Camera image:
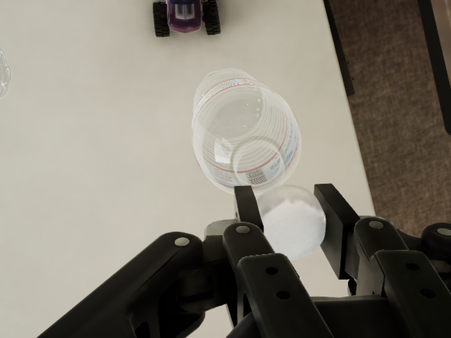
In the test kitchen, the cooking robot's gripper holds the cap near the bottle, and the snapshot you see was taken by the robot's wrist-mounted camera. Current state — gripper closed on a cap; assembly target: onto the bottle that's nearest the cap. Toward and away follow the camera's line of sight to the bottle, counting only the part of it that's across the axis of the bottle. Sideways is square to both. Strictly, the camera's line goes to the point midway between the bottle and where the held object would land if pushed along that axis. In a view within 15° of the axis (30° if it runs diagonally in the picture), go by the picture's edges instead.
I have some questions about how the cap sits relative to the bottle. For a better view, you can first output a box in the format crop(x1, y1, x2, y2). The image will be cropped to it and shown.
crop(180, 70, 350, 240)
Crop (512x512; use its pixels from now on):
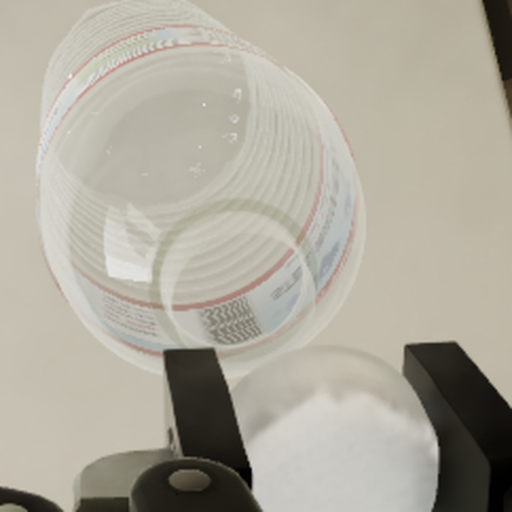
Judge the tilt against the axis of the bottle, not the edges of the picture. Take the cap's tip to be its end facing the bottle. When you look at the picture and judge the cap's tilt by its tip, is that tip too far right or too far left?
The tip is too far right.
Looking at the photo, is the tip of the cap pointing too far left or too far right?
It's pointing too far right.
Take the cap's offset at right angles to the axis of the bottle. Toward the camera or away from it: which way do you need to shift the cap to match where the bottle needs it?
Toward
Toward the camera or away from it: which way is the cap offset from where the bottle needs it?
Away
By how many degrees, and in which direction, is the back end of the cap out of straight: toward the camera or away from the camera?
3.3°, away from the camera
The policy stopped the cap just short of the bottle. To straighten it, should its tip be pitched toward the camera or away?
Its tip should be pitched away from the camera.
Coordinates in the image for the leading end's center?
[317, 440]
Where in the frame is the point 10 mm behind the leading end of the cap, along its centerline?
[332, 480]
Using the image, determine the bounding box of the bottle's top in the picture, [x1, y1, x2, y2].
[171, 232, 316, 371]
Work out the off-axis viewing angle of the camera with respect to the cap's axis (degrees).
31.5
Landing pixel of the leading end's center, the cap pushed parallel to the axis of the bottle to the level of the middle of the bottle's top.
[273, 353]
